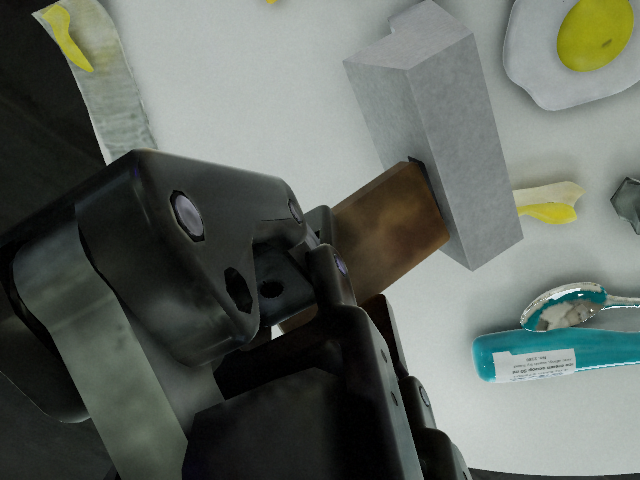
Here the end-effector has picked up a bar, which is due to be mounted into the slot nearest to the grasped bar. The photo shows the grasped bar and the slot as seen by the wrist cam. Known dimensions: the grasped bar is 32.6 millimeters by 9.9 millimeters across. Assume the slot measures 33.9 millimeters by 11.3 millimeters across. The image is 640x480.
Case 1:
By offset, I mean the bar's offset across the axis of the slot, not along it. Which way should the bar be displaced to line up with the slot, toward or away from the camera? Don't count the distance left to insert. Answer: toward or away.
away
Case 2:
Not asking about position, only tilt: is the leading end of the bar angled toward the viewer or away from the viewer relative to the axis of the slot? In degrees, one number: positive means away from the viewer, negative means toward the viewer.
5.7
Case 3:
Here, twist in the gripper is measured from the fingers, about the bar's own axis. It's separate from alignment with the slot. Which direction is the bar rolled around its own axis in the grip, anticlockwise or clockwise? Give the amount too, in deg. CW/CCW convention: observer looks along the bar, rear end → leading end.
0.6 deg clockwise
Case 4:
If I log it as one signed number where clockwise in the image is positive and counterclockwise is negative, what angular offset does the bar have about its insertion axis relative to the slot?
-8.8°
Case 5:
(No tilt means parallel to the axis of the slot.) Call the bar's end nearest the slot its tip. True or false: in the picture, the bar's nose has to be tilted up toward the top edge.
False
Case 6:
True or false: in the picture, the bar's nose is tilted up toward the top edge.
True
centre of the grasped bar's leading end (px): (427, 199)
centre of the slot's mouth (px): (429, 198)
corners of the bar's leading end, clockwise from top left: (401, 158), (417, 159), (453, 239), (436, 234)
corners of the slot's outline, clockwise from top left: (406, 155), (423, 162), (450, 240), (433, 230)
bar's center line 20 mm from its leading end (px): (384, 230)
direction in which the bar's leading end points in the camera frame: [0.79, -0.56, 0.24]
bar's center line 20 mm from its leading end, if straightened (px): (380, 228)
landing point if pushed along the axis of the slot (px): (432, 196)
